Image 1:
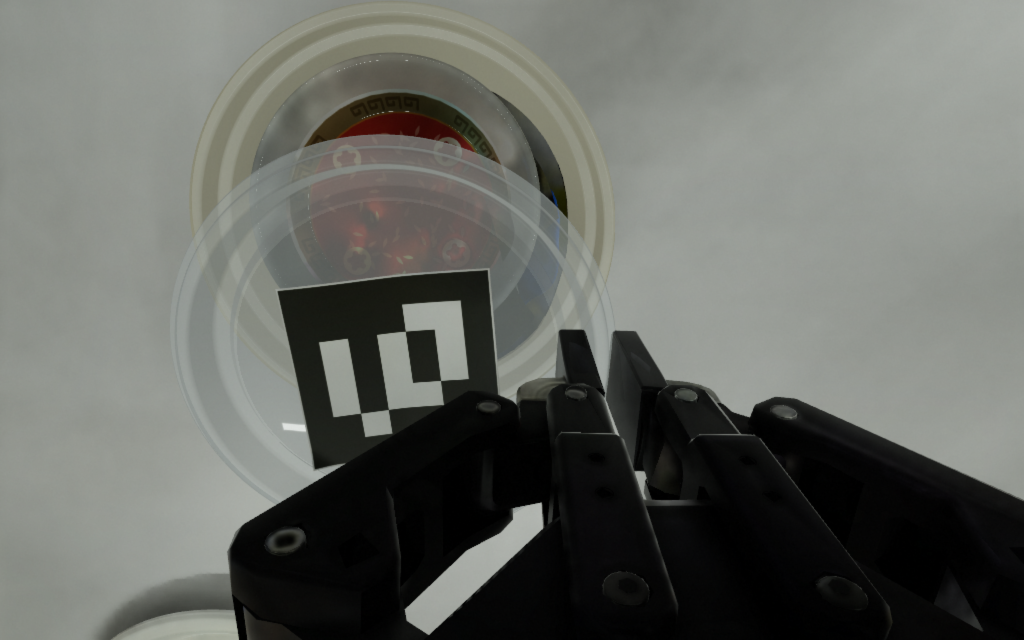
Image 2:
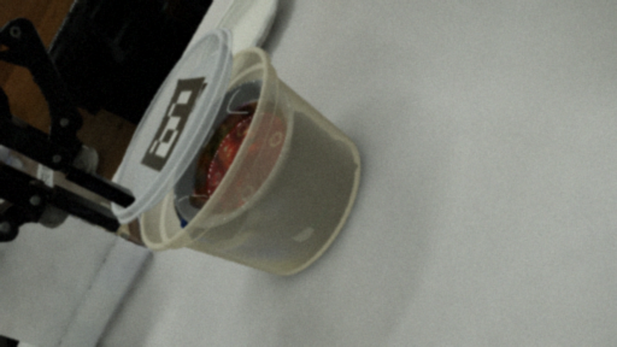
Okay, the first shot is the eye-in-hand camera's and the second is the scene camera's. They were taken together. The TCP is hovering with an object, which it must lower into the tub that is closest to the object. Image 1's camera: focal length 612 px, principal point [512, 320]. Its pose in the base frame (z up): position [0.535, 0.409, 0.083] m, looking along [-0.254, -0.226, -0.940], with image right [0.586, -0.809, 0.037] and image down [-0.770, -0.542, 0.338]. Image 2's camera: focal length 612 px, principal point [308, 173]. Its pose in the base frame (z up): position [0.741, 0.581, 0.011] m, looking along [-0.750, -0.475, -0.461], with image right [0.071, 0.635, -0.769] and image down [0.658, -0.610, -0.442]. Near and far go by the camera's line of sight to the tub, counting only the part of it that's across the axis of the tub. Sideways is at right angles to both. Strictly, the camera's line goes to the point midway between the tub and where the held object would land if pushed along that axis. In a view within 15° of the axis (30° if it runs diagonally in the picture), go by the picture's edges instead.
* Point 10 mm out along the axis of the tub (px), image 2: [181, 134]
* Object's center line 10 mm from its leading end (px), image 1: [396, 368]
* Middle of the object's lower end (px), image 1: [401, 353]

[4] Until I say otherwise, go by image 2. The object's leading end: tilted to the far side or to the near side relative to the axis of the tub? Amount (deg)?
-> Near side, 1 degree

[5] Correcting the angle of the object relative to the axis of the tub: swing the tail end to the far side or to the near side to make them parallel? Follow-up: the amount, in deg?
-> Near side, 1 degree
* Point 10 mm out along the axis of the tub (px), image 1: [401, 244]
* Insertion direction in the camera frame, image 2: [0.77, 0.44, 0.46]
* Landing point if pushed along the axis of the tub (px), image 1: [402, 350]
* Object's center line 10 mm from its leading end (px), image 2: [165, 120]
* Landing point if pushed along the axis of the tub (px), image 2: [185, 131]
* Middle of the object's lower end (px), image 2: [181, 128]
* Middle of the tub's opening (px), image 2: [198, 143]

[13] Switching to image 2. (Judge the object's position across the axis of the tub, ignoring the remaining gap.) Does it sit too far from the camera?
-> Yes.

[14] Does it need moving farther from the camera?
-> No.
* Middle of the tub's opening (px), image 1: [406, 236]

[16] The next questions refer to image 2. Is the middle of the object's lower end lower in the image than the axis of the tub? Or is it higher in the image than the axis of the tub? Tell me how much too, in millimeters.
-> Higher, 2.4 mm

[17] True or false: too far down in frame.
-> False
